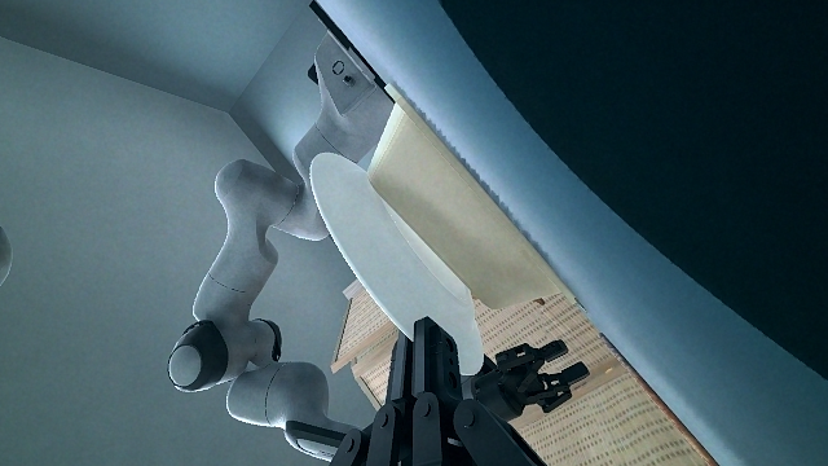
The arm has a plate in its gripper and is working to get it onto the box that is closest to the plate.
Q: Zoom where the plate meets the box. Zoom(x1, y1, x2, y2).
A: zoom(290, 130, 510, 350)
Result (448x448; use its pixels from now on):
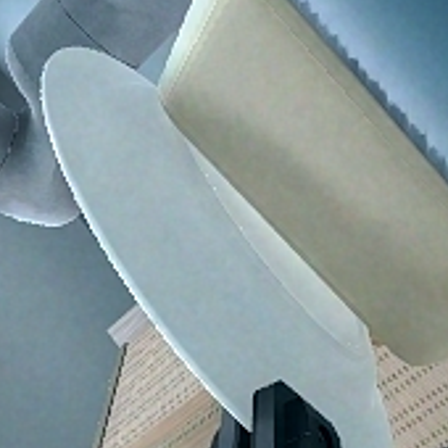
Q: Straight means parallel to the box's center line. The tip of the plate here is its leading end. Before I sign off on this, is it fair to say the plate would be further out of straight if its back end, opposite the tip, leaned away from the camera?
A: No
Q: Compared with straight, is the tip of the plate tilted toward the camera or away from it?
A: The tip is tilted 4° away from the camera.
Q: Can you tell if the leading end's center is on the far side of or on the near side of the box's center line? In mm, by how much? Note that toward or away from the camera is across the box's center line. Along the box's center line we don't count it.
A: Can't tell exactly from this view: probably between 7.0 mm to the near side and 13.0 mm to the far side. I'd look again from closer, or from another side.
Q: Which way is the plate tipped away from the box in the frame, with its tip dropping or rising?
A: dropping
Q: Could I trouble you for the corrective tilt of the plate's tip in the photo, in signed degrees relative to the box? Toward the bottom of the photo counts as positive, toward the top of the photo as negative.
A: -4°
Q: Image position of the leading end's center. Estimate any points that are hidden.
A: (278, 220)
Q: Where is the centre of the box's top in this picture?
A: (291, 213)
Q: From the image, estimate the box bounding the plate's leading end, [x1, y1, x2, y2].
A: [173, 97, 372, 359]
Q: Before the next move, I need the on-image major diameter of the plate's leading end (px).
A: 324 px
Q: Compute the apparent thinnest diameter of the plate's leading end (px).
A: 60 px
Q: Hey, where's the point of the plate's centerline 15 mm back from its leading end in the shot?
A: (250, 241)
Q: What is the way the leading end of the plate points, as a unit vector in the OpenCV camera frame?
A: [0.78, -0.59, -0.21]
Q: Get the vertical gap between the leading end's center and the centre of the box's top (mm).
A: 6.1 mm
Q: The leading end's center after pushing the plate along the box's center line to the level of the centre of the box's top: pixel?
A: (289, 211)
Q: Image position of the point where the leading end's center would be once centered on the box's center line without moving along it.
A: (279, 223)
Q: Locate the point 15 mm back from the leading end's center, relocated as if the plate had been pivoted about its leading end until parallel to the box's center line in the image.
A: (252, 243)
